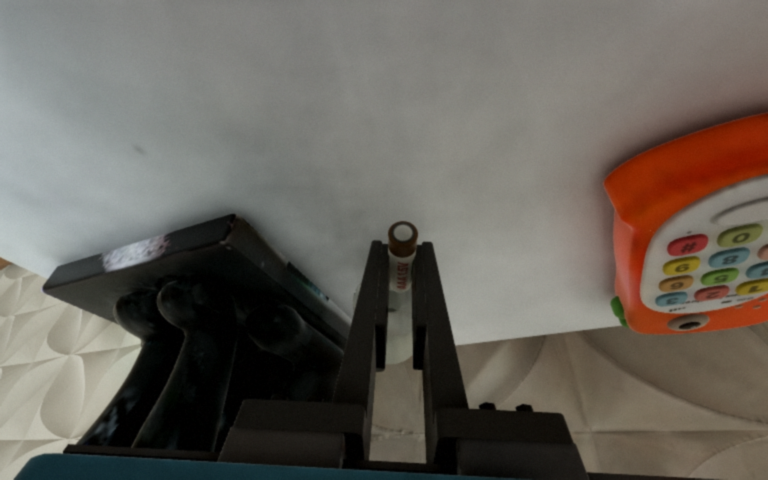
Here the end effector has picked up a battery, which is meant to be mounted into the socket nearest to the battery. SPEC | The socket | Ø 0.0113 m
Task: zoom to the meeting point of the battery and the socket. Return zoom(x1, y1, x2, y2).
zoom(310, 220, 440, 350)
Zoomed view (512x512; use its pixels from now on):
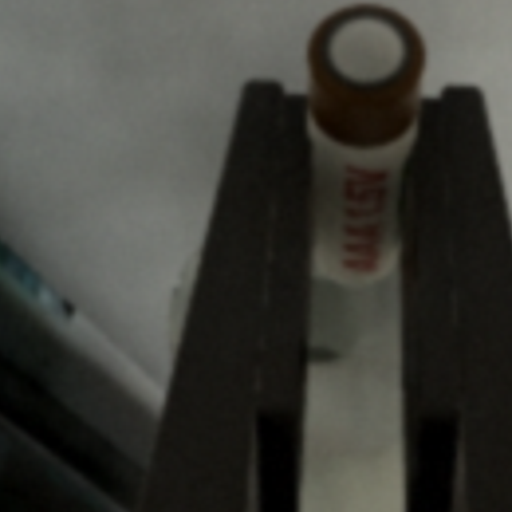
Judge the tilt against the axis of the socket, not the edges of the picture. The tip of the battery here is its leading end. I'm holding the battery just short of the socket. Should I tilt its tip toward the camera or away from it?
Toward the camera.
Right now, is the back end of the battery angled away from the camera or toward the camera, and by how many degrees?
Toward the camera, 8.8 degrees
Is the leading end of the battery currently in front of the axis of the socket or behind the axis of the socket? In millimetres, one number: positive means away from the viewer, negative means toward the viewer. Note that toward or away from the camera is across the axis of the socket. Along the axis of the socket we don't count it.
3.6
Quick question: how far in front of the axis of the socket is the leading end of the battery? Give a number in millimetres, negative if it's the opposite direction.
-3.6
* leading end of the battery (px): [355, 243]
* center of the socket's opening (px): [316, 319]
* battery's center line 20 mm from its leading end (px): [359, 167]
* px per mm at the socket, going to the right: 8.5
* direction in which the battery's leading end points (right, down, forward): [0.02, 0.49, 0.87]
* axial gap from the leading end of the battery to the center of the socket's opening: 11.6 mm
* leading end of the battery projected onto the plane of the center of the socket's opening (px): [351, 294]
